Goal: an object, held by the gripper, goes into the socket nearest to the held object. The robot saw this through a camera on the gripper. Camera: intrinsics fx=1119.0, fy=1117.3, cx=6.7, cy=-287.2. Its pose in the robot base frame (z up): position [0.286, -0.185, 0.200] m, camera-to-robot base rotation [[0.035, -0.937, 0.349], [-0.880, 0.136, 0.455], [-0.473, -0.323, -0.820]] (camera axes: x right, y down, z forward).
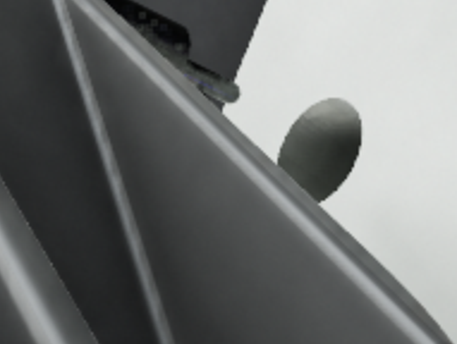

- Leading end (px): x=238, y=96
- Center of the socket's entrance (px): x=317, y=150
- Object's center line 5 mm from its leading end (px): x=199, y=77
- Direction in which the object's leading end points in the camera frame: [0.85, 0.48, 0.24]
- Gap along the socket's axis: 12.6 mm
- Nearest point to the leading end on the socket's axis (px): x=232, y=90
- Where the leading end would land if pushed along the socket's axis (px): x=325, y=157
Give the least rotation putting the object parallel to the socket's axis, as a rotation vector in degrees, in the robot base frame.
[2, 5, -5]
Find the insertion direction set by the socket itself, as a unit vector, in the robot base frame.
[-0.45, -0.51, -0.73]
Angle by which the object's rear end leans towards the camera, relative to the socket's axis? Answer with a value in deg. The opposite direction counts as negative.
0
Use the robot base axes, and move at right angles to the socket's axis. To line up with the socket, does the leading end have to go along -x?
No
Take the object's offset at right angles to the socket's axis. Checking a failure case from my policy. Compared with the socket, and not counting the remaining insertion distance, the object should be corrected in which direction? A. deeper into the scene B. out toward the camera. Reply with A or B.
A
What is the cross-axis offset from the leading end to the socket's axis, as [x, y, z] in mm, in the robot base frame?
[0.7, 1.0, -1.1]
